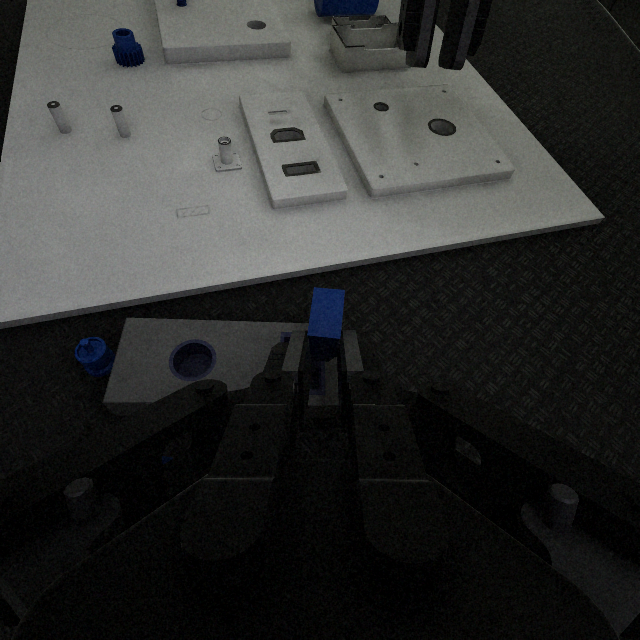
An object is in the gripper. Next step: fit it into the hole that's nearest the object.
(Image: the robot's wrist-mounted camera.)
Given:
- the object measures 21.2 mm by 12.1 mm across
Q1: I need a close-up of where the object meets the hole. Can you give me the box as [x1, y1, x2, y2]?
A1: [240, 290, 400, 450]
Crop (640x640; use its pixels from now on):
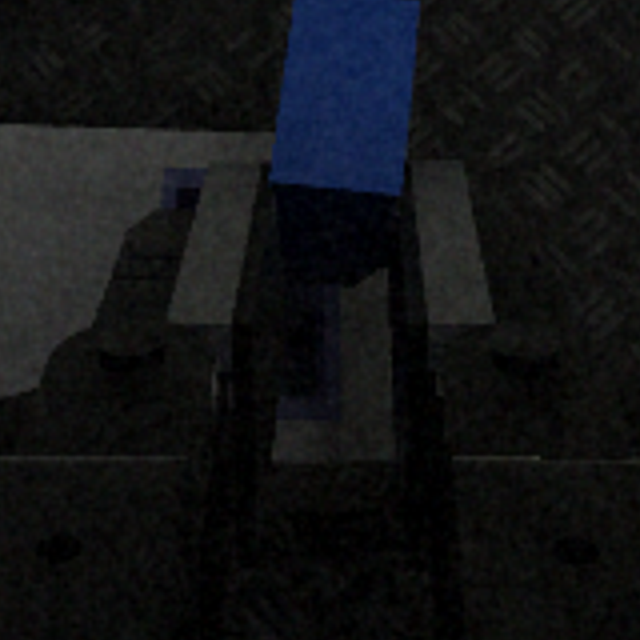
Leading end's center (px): (344, 214)
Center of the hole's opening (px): (249, 289)
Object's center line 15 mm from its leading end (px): (345, 149)
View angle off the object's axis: 25°
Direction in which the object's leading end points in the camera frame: [0.01, 0.48, 0.88]
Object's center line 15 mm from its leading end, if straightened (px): (359, 143)
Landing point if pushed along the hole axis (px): (328, 294)
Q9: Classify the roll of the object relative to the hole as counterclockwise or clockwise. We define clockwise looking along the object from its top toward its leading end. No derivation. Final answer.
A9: Clockwise
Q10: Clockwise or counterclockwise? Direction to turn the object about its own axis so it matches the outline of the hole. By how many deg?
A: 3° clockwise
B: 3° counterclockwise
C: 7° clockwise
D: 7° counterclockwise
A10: D
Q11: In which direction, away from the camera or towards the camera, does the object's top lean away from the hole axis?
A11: Towards
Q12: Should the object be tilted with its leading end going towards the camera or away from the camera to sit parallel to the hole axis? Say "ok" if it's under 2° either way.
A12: Towards
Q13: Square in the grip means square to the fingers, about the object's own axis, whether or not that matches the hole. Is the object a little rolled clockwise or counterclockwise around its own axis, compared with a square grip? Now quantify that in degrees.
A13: 6° clockwise
